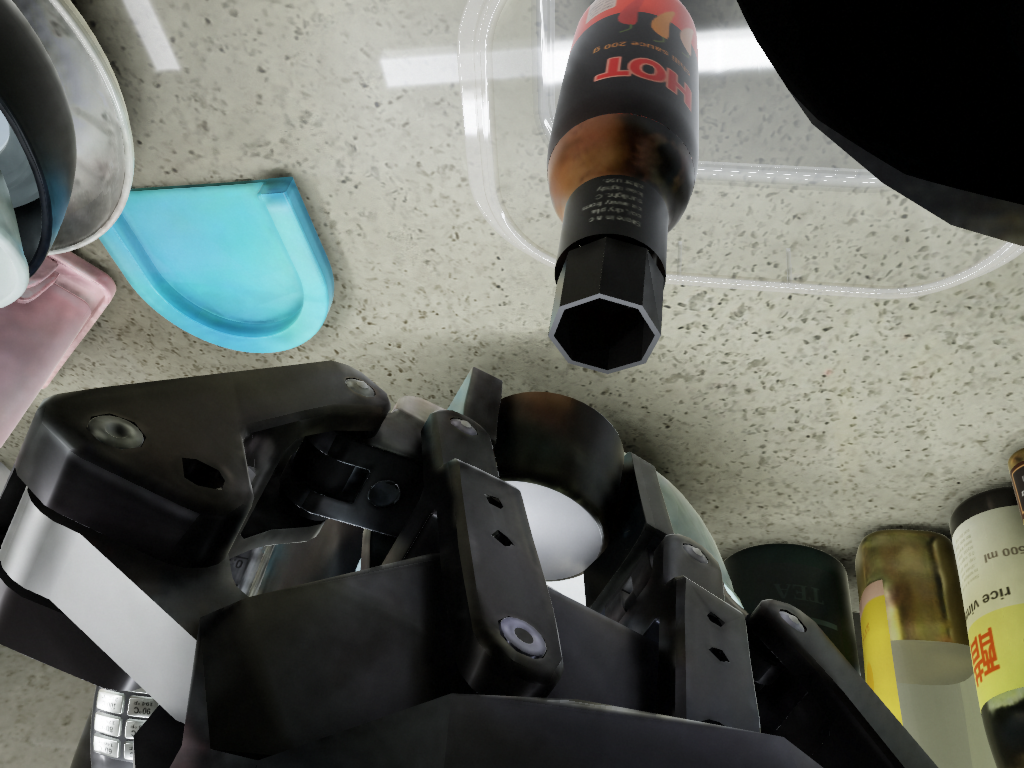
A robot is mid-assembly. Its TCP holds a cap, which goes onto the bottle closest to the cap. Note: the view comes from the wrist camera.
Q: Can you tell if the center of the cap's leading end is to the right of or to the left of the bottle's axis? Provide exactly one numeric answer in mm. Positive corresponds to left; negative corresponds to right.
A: 9.2
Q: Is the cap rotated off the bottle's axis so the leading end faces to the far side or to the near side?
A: Far side
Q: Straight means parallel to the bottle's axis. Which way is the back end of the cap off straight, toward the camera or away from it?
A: Toward the camera, by 7°.
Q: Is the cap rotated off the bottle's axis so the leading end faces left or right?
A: Right
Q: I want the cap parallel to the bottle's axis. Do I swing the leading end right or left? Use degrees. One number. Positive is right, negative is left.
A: -5
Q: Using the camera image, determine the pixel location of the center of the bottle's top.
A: (603, 335)
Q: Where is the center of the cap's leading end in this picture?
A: (549, 447)
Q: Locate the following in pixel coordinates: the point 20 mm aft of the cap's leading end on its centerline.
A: (530, 515)
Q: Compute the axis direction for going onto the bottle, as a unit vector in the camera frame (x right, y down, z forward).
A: [0.15, -0.74, 0.65]
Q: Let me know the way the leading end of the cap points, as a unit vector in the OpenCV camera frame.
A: [0.23, -0.64, 0.73]
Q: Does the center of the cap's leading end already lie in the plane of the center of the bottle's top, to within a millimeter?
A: No
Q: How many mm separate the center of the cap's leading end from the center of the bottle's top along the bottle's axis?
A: 37.3 mm
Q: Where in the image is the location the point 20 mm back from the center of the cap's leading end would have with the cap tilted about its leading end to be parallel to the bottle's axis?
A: (537, 523)
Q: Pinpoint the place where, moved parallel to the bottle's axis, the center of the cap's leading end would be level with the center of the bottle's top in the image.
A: (567, 330)
